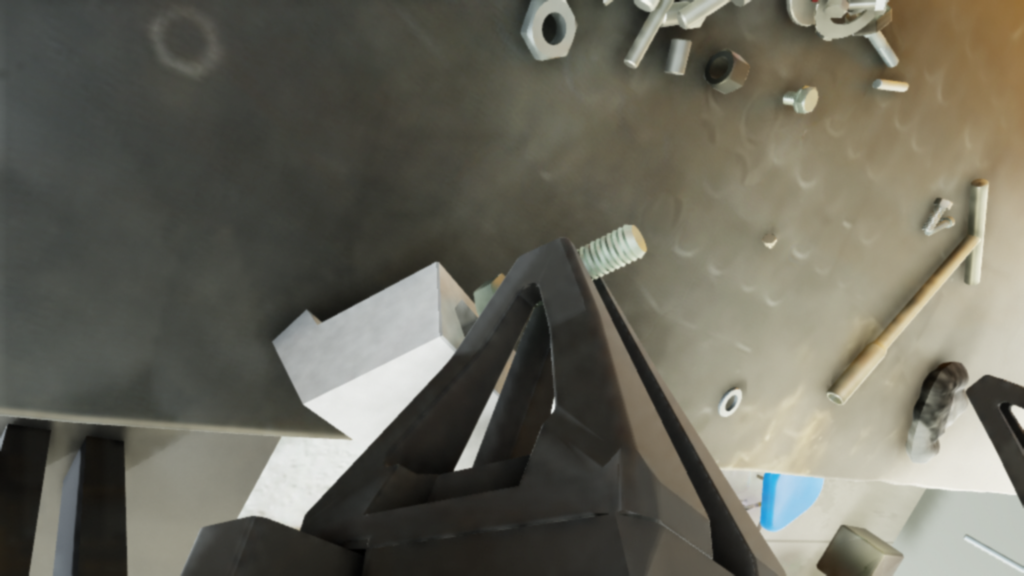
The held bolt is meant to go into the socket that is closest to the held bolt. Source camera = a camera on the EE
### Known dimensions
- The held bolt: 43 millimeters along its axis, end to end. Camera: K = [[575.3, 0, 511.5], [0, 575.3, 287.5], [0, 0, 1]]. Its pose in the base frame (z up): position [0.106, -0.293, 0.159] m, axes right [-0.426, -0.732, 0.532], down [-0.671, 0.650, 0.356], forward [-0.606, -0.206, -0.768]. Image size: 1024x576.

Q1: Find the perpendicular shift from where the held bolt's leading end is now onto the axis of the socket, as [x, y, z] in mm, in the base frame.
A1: [-1.4, 0.5, 1.1]
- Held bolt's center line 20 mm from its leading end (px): (554, 279)
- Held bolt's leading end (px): (490, 310)
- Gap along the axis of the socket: 7 mm
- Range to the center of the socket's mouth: 15.1 cm
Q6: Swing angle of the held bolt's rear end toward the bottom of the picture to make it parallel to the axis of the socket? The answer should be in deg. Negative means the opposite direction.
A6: 0
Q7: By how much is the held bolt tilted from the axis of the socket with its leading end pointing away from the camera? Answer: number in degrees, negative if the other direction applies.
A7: +15
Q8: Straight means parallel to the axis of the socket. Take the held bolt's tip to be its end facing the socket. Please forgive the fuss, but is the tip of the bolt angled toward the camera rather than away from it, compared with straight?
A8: No
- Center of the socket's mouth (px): (472, 328)
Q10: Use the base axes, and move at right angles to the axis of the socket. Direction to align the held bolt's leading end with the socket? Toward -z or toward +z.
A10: +z
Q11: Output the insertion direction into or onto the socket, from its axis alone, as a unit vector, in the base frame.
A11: [-0.06, 0.87, -0.49]
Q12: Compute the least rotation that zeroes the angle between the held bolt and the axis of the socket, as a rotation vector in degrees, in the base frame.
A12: [12, -4, -8]
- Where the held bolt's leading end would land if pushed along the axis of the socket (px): (469, 321)
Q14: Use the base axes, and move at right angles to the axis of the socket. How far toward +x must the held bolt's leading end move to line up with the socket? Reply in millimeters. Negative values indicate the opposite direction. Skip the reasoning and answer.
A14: -1
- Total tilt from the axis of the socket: 15°
